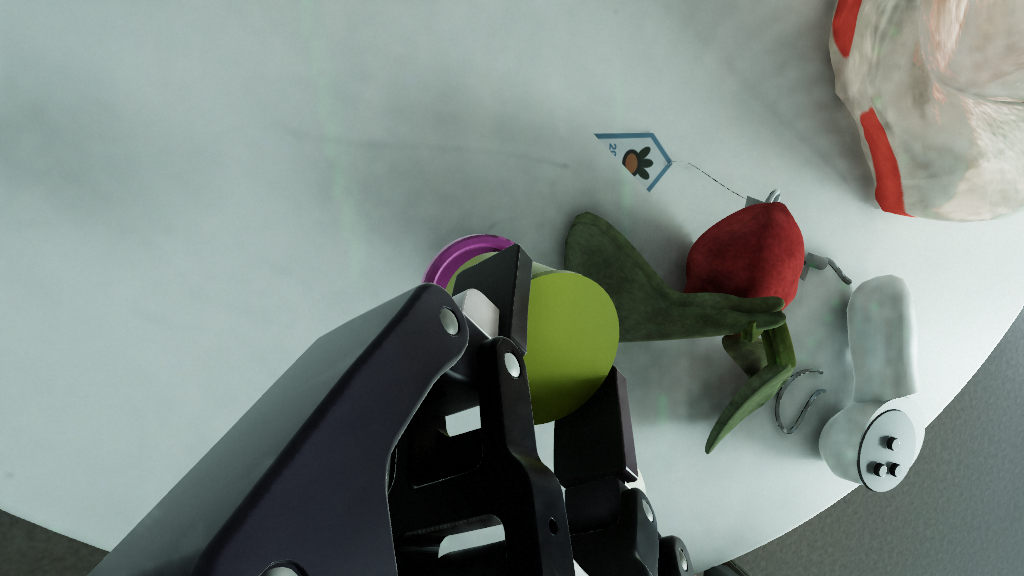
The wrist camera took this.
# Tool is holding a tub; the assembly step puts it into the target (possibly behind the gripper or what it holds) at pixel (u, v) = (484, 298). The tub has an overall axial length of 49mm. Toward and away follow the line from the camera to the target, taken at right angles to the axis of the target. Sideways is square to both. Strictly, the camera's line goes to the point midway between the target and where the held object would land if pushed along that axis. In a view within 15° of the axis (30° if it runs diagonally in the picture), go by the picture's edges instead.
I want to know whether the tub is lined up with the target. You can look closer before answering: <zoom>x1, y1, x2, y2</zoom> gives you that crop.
<zoom>380, 220, 620, 460</zoom>
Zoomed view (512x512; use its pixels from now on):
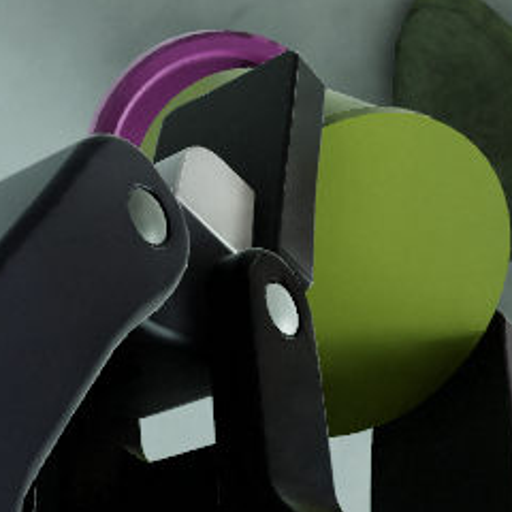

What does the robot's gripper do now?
Tilt the tub's rear end 6° toward the top of the picture and 6° to the near side, pivoting on its leading end. Move the tub 3.0 mm to the far side. Then push it straight in.
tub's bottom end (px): (233,170)
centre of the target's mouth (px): (223,168)
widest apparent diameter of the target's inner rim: 232 px
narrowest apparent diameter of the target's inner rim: 211 px
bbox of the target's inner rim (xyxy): [109, 51, 328, 279]
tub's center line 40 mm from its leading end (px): (340,262)
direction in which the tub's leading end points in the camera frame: [-0.41, -0.30, 0.86]
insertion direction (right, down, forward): [-0.38, -0.16, 0.91]
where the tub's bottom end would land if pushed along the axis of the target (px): (210,158)
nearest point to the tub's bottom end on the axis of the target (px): (246,180)
